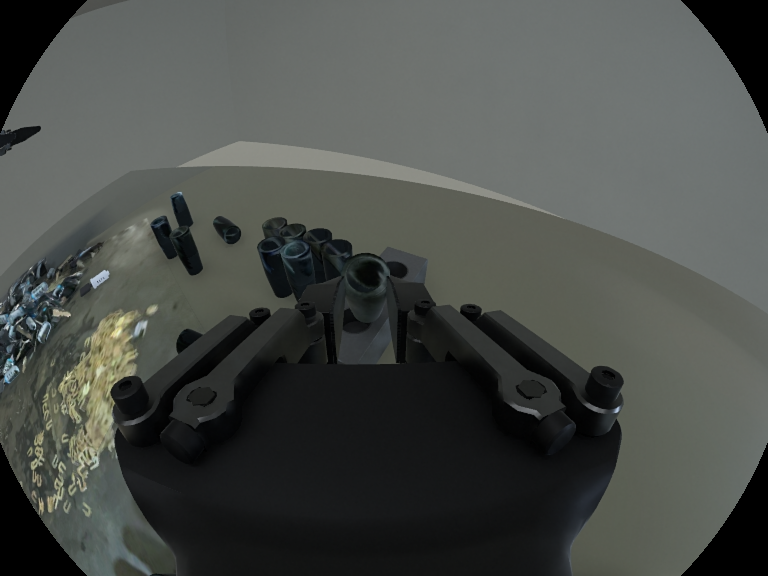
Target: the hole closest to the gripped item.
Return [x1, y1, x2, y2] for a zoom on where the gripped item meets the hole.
[290, 210, 440, 360]
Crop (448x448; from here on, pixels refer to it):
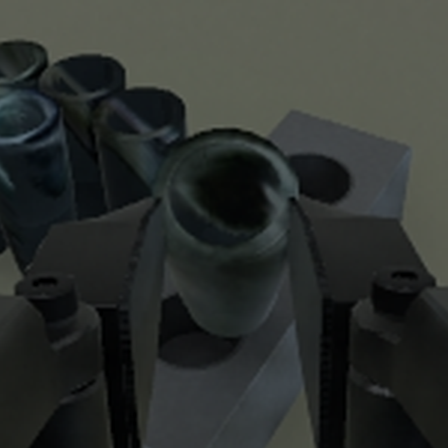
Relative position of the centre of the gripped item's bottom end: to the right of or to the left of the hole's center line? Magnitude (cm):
right, 0.84 cm
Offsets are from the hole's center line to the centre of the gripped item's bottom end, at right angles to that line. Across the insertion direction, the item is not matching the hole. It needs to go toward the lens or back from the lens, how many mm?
Toward the lens, 2.3 mm.
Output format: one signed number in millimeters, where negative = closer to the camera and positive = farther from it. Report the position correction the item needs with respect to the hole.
-2.3
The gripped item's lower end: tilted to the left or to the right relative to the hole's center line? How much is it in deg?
right, 1°
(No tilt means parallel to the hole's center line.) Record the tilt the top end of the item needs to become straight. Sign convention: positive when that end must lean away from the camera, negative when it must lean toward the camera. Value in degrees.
24°
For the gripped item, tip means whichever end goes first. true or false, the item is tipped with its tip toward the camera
false
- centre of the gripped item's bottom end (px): (229, 295)
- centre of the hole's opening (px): (193, 327)
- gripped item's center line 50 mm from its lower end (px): (225, 197)
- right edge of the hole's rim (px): (243, 324)
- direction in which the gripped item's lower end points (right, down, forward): [-0.04, 0.39, 0.92]
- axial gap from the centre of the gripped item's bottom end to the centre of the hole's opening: 0.72 cm
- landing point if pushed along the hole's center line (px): (230, 317)
